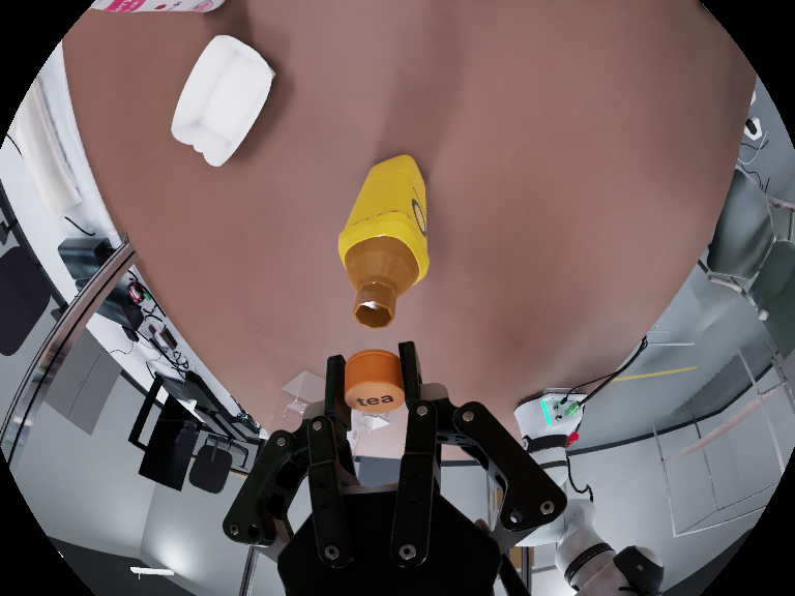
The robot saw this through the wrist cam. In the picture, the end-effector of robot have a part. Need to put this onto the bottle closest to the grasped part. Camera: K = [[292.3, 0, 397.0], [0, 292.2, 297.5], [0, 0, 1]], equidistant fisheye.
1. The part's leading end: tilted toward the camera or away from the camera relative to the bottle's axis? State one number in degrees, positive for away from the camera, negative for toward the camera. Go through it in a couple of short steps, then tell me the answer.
If it were straight, the part would be seen about 59° from end-on
It's seen about 52° from end-on
Its back end leans 59 - 52 = 7° toward the camera, so its leading end points away from the camera
Answer: 7

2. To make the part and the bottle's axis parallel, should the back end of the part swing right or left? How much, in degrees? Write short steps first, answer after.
Leading end at (374, 366)
20 mm back along its center line: (375, 398)
If it were straight, that would be at (369, 400)
The difference has a component of 5.1 px right
At about 2.01 px/mm, that's 5.1 / 2.01 = 2.5 mm
Its back end leans asin(2.5 / 20) = 7° that way, so its leading end points left
Answer: left, 7 degrees

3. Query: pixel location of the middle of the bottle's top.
(373, 316)

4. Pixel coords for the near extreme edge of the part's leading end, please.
(376, 348)

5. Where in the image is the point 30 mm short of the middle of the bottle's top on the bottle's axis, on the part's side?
(366, 356)

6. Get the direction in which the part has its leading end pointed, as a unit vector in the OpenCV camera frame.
[-0.08, -0.63, 0.77]

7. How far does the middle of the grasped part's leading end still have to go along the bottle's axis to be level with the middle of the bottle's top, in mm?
35.7 mm

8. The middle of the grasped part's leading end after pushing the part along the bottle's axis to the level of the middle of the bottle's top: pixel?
(381, 317)
